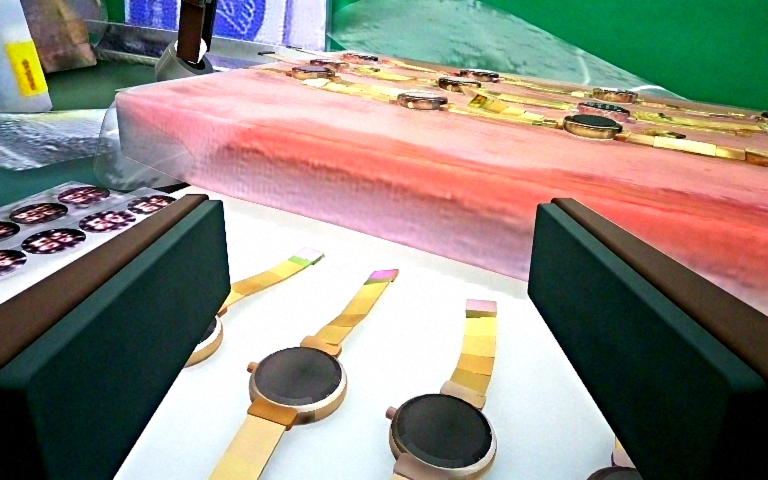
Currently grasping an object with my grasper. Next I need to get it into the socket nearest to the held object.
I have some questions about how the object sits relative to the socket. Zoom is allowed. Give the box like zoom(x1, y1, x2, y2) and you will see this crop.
zoom(140, 0, 240, 100)
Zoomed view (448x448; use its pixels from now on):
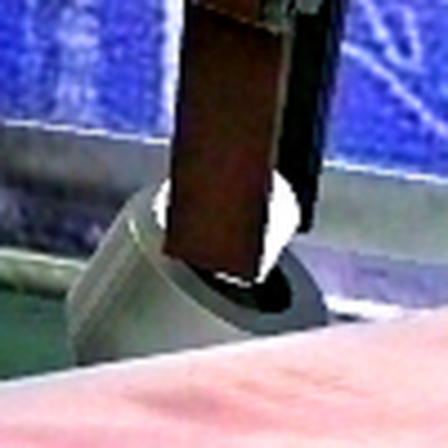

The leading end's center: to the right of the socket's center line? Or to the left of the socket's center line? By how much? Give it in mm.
7 mm left

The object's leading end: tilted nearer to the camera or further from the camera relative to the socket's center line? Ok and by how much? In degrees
1 degree nearer

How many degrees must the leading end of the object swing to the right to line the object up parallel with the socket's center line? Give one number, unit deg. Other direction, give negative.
1
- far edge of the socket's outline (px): (249, 238)
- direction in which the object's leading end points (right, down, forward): [-0.69, 0.56, 0.46]

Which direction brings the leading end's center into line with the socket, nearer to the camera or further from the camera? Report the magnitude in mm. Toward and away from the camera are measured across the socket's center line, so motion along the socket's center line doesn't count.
1 mm nearer
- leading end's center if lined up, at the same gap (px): (236, 257)
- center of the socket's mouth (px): (232, 264)
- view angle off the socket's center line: 61 degrees
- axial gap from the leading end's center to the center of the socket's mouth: 2 mm
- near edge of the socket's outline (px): (214, 291)
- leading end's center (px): (211, 237)
